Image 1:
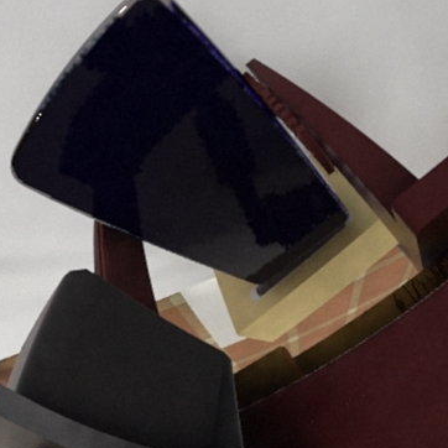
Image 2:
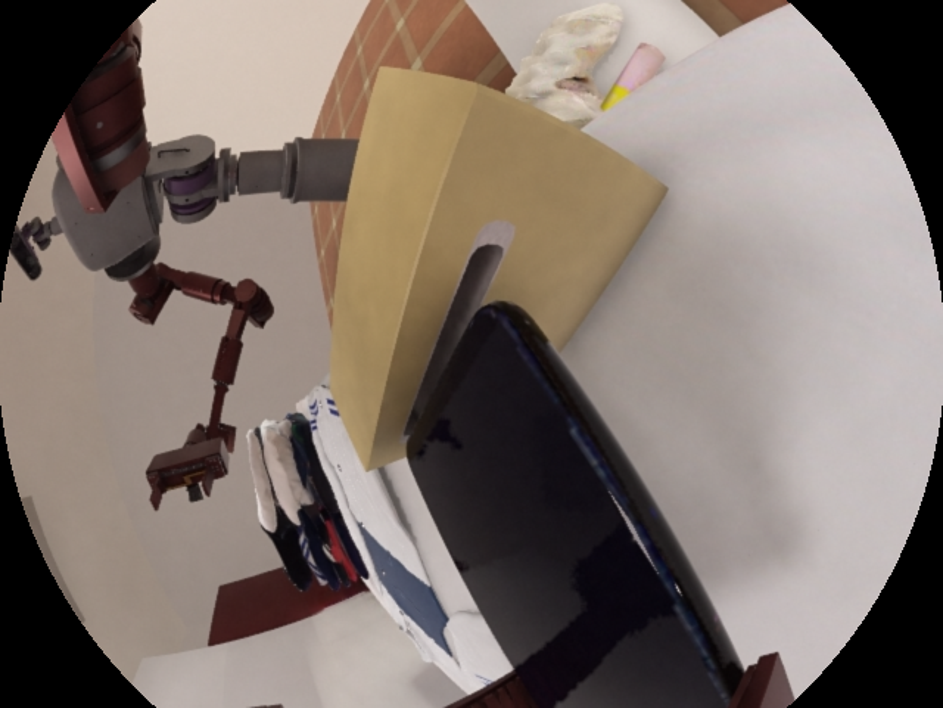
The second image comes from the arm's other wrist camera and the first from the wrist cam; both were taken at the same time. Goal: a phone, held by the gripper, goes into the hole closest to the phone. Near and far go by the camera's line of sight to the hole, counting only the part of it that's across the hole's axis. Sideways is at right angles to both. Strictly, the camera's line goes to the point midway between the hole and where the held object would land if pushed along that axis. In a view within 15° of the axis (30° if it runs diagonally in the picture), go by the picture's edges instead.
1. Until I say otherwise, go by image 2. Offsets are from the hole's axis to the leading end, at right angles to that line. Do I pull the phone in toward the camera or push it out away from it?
Pull it in toward the camera, 5.2 mm.
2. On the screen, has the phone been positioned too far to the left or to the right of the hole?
It has been positioned too far to the left.
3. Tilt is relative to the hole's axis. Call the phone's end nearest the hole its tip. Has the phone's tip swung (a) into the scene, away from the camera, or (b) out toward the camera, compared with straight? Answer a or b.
a
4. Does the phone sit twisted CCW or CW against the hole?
It sits twisted 2° CW.
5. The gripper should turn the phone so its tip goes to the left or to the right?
So the tip goes to the left.
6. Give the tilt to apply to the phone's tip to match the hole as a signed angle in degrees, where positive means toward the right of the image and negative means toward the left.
-6°
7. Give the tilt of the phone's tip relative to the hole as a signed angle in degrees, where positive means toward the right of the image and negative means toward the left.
+6°
